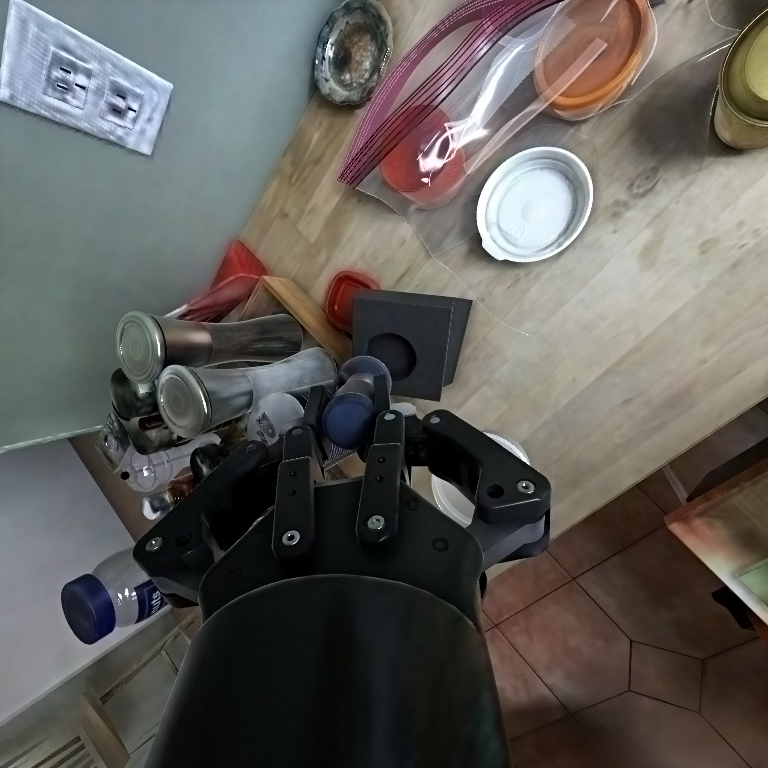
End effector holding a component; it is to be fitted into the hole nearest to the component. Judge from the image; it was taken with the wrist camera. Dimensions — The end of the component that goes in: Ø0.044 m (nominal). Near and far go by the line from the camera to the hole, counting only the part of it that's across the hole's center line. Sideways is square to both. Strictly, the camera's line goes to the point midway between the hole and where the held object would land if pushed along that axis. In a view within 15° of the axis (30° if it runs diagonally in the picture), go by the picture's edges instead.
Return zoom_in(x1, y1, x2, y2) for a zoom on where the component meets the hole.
zoom_in(240, 310, 580, 650)
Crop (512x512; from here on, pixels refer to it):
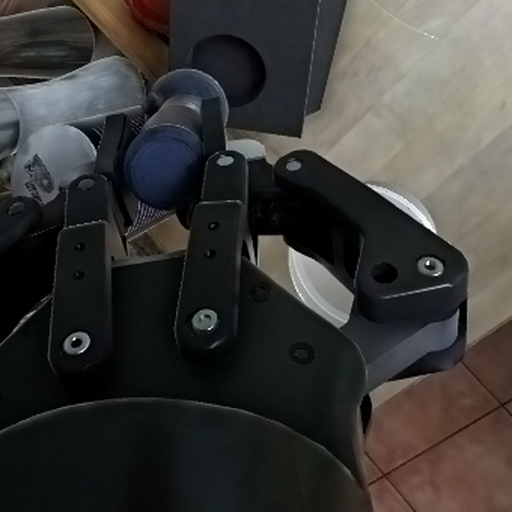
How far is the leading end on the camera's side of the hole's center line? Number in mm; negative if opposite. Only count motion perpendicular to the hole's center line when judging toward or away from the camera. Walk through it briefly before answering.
Leading end at (188, 106), hole at (225, 72)
Gap along the axis ≈ 40.7 mm
Pushed straight in, it lands at (205, 74)
Its miss has a component of 10.4 px away from the camera
Scale that way ≈ 1.43 px/mm
Offset = 10.4 / 1.43 = 7.3 mm
=> -7.3
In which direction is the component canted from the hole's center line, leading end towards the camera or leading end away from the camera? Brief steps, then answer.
If it were straight, the component would be seen about 34° from end-on
It's seen about 8° from end-on
Its tail end leans 34 - 8 = 26° towards the camera, so its leading end points away from the camera
=> away
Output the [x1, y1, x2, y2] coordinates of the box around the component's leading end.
[150, 68, 226, 144]
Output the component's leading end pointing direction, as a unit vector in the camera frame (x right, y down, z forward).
[0.00, -0.14, 0.99]
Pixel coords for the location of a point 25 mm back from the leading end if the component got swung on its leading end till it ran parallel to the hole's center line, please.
(176, 130)
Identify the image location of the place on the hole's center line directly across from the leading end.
(210, 105)
